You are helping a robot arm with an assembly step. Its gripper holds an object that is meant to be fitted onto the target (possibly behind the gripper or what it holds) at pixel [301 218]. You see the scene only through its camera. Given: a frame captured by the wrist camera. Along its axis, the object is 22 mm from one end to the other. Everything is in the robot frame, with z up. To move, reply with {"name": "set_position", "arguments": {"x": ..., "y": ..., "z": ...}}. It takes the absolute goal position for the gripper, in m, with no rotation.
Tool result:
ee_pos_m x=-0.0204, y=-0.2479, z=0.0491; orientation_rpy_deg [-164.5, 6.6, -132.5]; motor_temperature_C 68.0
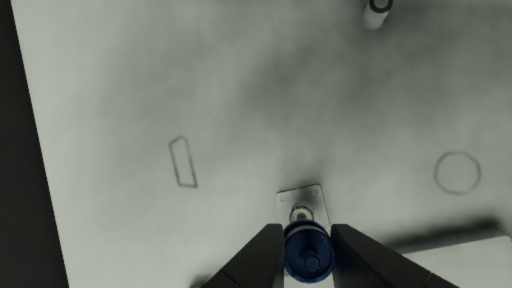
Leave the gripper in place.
{"name": "set_position", "arguments": {"x": -0.0204, "y": -0.2479, "z": 0.0491}}

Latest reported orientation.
[-164.5, 6.6, -132.5]
